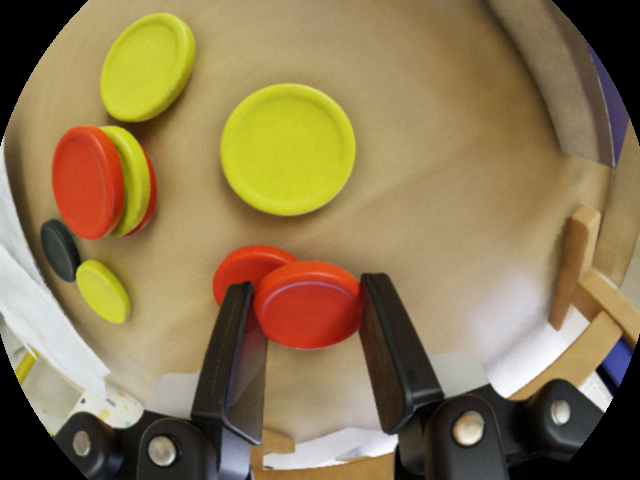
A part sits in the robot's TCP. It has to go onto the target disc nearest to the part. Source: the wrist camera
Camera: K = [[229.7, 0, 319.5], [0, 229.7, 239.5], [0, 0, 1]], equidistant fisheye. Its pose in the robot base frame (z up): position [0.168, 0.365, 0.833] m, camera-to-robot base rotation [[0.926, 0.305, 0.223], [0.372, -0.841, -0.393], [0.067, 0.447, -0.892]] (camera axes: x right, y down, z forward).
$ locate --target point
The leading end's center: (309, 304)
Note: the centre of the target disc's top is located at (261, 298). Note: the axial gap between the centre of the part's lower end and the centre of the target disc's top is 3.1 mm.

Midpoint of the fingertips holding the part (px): (308, 302)
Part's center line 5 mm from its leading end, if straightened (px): (309, 316)
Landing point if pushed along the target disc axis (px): (308, 297)
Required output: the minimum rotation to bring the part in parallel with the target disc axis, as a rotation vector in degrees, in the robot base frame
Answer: [-3, -1, 0]
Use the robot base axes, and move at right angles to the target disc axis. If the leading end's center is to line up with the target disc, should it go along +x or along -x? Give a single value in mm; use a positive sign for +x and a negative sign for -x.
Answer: -13.4
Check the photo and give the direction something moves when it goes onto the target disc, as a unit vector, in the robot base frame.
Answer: [0.00, 0.00, -1.00]
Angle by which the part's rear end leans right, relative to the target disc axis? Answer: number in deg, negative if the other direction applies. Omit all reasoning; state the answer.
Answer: 0
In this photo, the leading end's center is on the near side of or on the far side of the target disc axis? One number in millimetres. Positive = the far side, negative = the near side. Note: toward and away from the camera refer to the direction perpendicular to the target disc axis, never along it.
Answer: -2.3
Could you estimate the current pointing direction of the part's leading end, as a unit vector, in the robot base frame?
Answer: [-0.02, 0.05, -1.00]
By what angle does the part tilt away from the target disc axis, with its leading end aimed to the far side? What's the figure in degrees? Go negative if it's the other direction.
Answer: -3
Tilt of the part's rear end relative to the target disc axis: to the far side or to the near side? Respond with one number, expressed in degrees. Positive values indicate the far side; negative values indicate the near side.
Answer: 3
